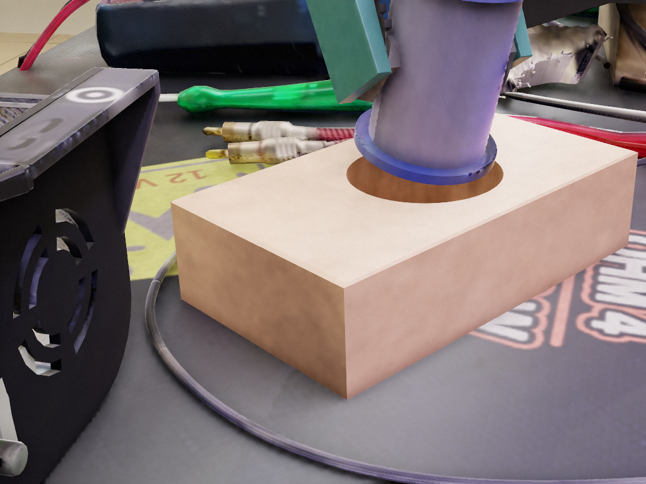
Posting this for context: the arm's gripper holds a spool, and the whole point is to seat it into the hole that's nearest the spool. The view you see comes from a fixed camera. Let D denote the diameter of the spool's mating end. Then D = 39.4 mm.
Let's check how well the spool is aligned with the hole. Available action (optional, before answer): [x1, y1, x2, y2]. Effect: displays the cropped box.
[230, 0, 580, 350]
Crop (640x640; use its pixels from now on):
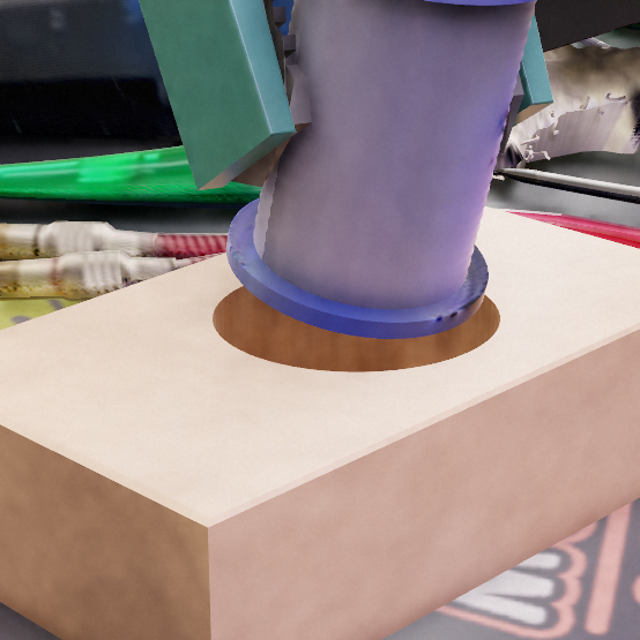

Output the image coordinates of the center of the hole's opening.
[354, 314]

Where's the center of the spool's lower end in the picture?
[355, 264]

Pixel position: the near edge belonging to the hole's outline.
[354, 372]

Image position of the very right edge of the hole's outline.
[500, 314]

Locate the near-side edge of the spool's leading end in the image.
[350, 335]

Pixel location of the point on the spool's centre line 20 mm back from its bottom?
[381, 146]

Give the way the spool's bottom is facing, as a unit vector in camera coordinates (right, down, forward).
[-0.13, 0.79, 0.59]

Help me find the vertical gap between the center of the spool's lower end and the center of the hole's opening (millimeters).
8.1

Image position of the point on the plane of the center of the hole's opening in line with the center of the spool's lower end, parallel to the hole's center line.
[354, 314]

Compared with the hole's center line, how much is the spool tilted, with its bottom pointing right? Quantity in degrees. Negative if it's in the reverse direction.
-10.4

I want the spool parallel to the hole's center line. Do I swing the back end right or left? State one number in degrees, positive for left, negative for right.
+10.4

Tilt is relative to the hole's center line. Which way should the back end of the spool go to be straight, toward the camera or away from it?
Away from the camera, by 10.0°.

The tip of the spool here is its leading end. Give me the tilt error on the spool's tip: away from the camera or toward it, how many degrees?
Away from the camera, 10.0°
